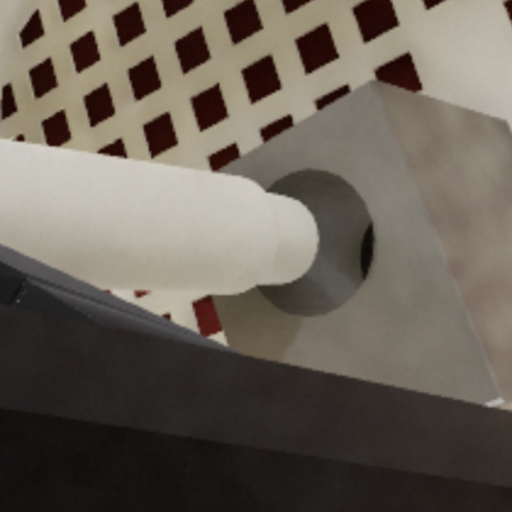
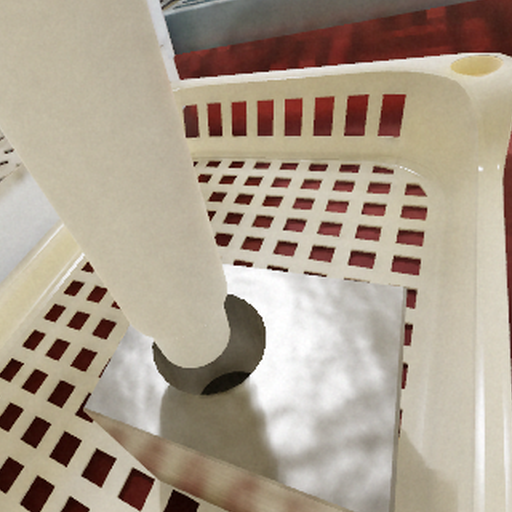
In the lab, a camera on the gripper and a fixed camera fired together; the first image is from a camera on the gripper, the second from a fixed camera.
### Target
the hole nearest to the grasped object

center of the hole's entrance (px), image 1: x=307, y=242
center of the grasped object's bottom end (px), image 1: x=280, y=240
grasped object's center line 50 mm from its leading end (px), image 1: x=82, y=220
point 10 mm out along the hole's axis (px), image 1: x=274, y=238
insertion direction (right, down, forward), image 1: [0.69, 0.11, 0.72]
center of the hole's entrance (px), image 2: x=207, y=338
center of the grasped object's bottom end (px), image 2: x=194, y=334
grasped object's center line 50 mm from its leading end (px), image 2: x=88, y=106
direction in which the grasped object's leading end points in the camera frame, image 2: [0.28, 0.67, 0.69]
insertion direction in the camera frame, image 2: [0.27, 0.68, 0.68]
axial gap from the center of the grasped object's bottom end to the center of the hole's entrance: 4.5 mm
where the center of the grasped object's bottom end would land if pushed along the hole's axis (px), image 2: x=199, y=345
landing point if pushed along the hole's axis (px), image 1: x=295, y=242
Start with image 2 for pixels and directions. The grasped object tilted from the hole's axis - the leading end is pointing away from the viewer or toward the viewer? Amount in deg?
away, 1.1 degrees
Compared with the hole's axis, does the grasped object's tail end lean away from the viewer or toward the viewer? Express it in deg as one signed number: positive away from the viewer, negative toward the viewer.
-1.1
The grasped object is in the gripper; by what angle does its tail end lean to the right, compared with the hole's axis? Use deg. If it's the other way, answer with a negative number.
-0.5
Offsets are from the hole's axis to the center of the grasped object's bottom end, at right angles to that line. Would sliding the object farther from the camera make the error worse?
No
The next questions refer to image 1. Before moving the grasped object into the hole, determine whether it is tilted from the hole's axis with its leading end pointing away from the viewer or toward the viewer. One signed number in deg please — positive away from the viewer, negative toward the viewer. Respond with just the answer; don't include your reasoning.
-0.8
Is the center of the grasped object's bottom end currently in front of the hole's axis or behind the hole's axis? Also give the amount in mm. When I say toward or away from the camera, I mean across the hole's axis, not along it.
behind, 2.4 mm
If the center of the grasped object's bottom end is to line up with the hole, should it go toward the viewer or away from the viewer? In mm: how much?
toward, 2.4 mm
